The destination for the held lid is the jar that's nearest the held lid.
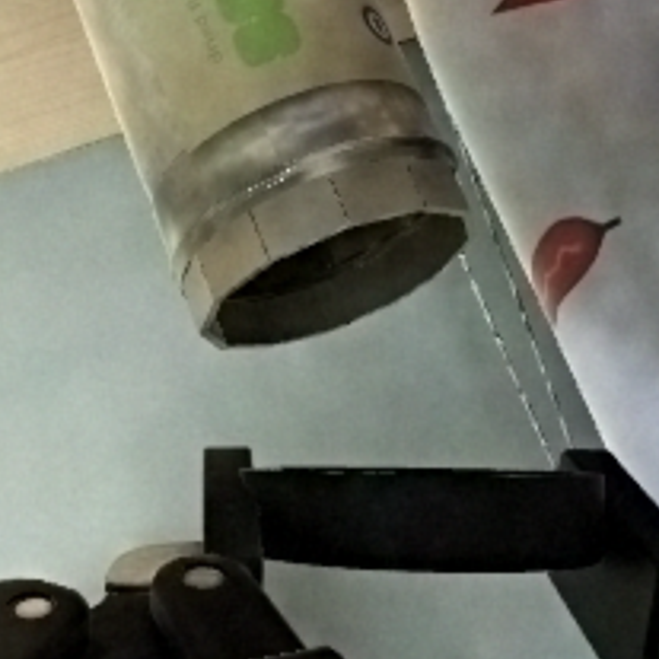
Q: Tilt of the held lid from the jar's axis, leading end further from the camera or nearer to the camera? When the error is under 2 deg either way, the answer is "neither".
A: Nearer

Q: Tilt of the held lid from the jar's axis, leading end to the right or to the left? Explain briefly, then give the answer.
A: Leading end at [415, 470]
10 mm back along its center line: [415, 541]
If it were straight, that would be at [443, 536]
The difference has a component of 27.6 px to the left
At about 7.21 px/mm, that's 27.6 / 7.21 = 3.8 mm
Its back end leans asin(3.8 / 10) = 22° that way, so its leading end points to the right
Final answer: Right
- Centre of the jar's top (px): [338, 284]
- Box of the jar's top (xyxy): [202, 206, 477, 349]
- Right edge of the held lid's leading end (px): [602, 473]
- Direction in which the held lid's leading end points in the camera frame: [0.01, -1.00, 0.07]
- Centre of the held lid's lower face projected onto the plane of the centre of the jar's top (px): [338, 285]
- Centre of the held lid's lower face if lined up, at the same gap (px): [416, 469]
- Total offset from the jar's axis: 0.2 mm
